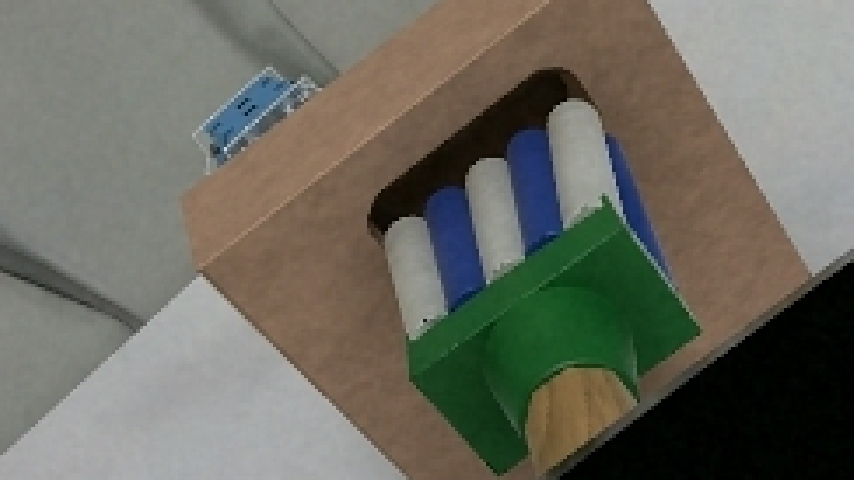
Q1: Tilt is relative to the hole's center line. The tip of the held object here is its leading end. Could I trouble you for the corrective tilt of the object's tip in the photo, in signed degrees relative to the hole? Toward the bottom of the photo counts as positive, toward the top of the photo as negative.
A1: -2°
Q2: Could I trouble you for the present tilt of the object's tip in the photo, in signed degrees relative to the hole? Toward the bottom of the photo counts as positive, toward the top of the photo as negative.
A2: +2°
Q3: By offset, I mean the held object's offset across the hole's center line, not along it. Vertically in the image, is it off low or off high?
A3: Low
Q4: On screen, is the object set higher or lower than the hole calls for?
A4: lower
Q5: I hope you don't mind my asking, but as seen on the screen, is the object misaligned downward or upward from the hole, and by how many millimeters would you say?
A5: Downward, 2 mm
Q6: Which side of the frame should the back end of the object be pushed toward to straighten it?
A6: Right
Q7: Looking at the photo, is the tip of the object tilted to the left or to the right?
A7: To the right.
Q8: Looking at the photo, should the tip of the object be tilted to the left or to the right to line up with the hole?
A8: To the left.
